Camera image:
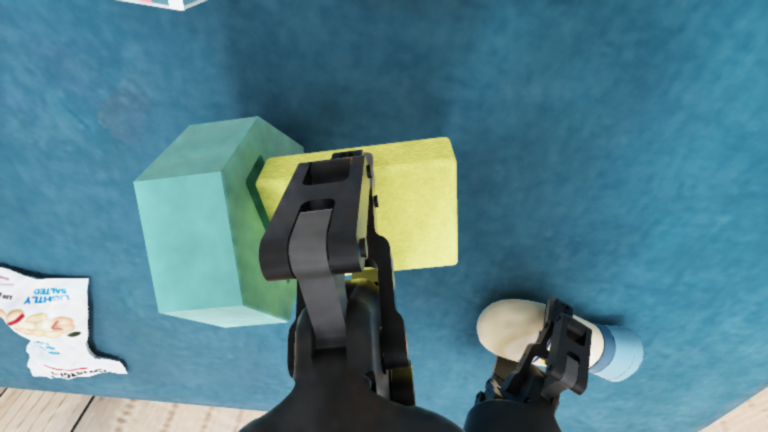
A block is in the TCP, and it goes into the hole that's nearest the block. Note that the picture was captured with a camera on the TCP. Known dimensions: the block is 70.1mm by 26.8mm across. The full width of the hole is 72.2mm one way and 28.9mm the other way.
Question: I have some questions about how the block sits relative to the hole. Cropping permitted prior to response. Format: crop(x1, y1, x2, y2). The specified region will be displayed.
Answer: crop(150, 60, 450, 360)
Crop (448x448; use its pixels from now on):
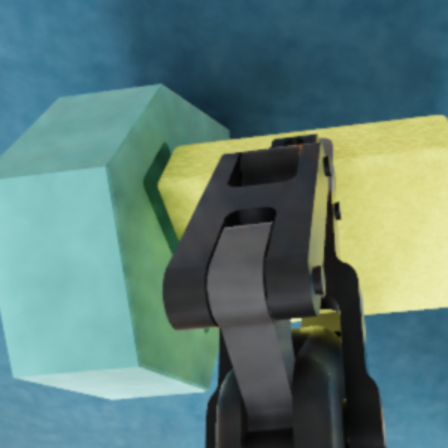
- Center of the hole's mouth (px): [187, 242]
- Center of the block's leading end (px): [193, 242]
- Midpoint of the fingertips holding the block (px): [317, 230]
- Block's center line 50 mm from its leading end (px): [324, 228]
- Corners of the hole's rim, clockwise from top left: [165, 138], [220, 287], [206, 337], [141, 181]
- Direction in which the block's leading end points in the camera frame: [-0.99, 0.10, 0.07]
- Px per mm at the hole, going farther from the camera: 1.0
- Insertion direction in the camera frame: [-0.99, 0.10, 0.09]
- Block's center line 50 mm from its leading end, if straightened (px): [324, 228]
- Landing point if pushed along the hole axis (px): [189, 243]
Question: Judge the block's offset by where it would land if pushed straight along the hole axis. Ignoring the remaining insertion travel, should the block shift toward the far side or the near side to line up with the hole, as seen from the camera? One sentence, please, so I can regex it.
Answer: It should shift toward the near side.
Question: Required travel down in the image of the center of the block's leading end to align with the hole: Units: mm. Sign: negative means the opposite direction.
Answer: 0
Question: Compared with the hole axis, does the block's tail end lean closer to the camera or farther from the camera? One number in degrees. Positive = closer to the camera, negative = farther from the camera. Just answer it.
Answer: -1
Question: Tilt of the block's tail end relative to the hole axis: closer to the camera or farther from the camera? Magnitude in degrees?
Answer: Farther, 1°
